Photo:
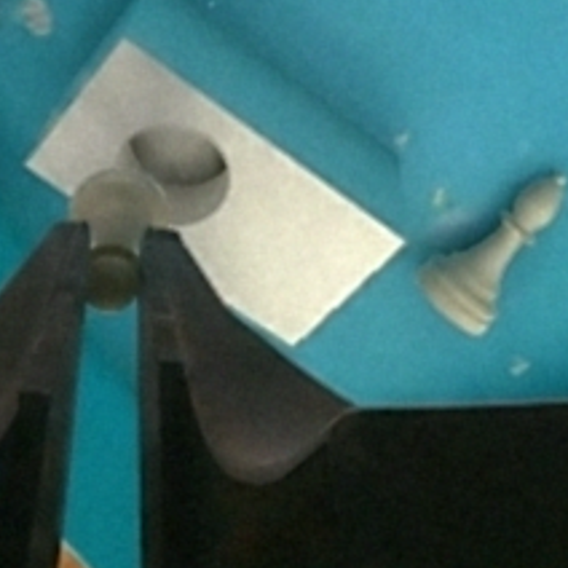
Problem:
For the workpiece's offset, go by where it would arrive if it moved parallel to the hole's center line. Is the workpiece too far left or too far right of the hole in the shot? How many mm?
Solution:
Left, 6.6 mm
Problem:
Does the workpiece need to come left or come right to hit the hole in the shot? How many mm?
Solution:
Right, 6.6 mm
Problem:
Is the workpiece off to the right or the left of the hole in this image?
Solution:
The left
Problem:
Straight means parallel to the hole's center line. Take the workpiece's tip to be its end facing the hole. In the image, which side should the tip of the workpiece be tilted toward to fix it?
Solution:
Right
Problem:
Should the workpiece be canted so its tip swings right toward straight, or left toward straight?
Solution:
Right
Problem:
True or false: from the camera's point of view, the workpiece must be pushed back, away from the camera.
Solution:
True
